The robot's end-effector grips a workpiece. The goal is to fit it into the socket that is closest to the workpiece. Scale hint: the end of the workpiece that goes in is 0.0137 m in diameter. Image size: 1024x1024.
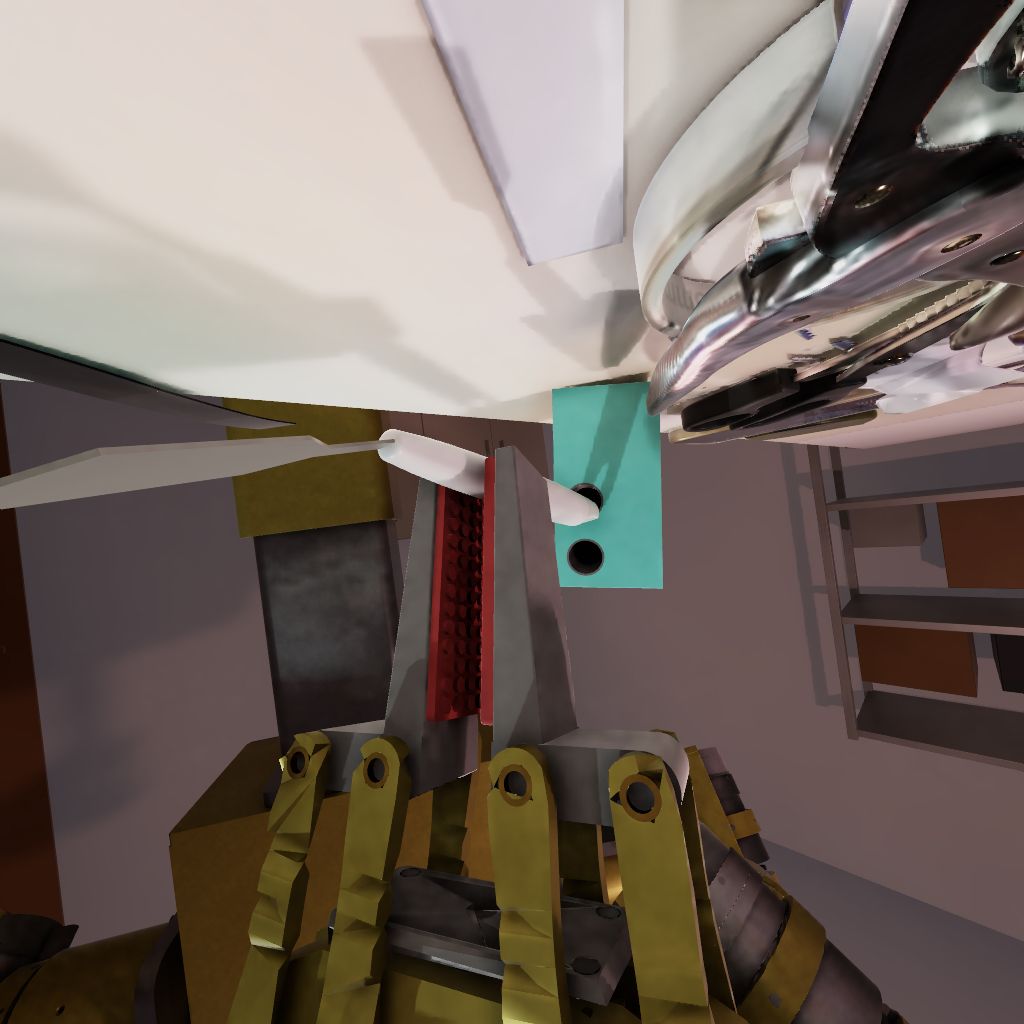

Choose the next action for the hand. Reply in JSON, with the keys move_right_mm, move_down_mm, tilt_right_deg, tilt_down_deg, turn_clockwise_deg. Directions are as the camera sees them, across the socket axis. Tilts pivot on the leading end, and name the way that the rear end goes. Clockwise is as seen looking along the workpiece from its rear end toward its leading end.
{"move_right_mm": -1.9, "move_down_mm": -6.2, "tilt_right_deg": 13, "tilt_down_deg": 6, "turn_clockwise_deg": 0}
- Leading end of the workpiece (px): [588, 514]
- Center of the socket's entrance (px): [584, 501]
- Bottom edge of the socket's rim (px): [584, 518]
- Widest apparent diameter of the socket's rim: 34 px
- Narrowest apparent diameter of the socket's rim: 33 px
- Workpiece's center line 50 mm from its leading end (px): [552, 502]
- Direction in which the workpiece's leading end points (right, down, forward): [0.42, 0.09, 0.90]
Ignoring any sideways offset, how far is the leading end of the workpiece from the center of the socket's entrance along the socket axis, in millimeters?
Can't tell exactly when looking along the axis: about 0 to 11 mm. A look from the side would help.
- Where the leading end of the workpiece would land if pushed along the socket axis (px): [588, 514]
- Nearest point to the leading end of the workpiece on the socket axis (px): [584, 501]
